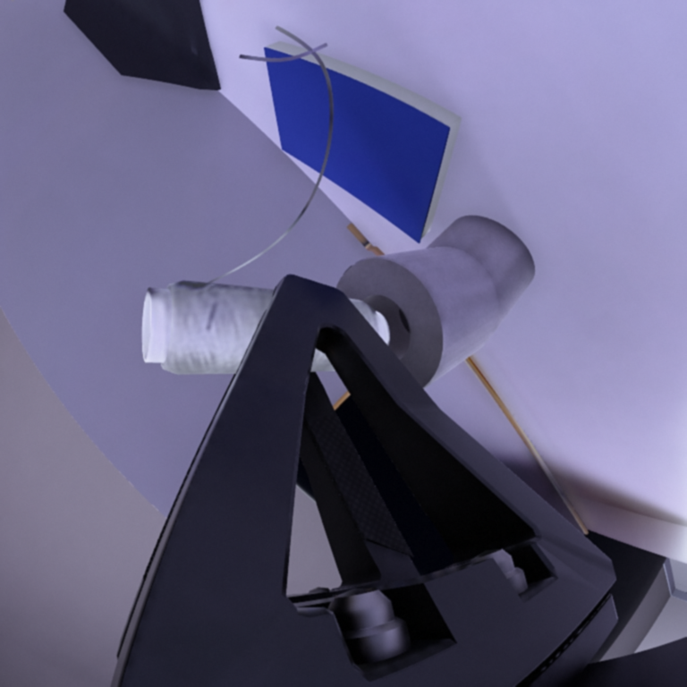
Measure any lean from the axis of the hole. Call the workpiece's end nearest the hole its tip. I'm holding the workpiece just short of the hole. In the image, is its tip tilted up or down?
Down
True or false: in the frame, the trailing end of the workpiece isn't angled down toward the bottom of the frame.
True
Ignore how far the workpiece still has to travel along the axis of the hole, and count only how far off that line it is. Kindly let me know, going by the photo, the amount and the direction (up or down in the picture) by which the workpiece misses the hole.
Down, 0.8 mm
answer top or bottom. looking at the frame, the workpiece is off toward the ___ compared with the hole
bottom
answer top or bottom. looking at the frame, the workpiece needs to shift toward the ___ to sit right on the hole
top
